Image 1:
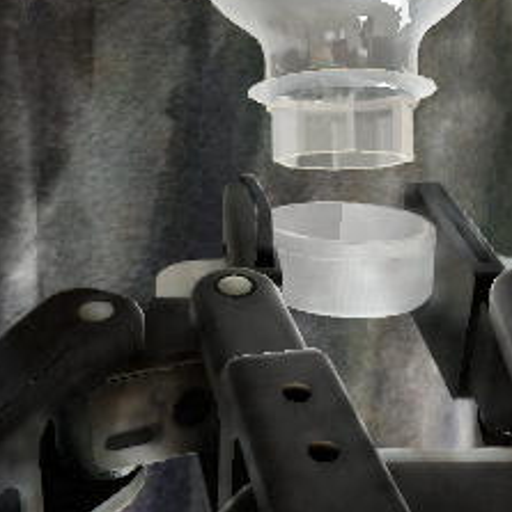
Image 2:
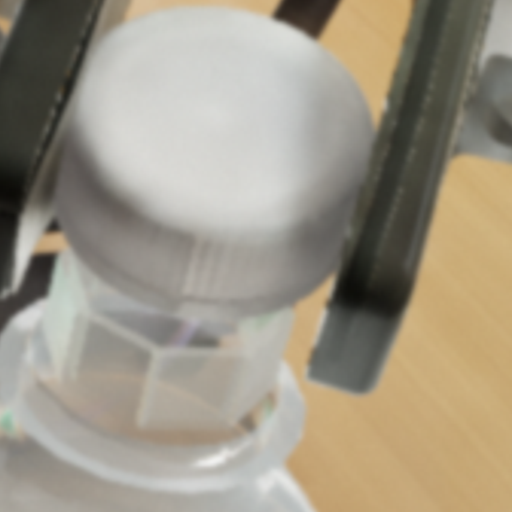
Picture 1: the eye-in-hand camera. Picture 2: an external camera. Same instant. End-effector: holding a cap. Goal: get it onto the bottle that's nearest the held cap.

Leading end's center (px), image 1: (347, 220)
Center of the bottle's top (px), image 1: (343, 160)
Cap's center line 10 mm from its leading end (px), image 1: (344, 278)
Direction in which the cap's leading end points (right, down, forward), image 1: [0.02, -0.99, -0.16]
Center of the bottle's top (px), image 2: (177, 285)
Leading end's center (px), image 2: (203, 196)
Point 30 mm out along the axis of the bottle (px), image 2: (249, 9)
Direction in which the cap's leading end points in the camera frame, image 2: [-0.16, 0.70, 0.69]
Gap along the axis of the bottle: 10.1 mm
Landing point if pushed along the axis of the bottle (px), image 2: (180, 284)
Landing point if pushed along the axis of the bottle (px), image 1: (345, 160)
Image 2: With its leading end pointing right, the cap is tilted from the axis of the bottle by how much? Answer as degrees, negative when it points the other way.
1
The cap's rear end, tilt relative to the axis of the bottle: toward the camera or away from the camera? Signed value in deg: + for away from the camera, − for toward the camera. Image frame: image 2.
-19
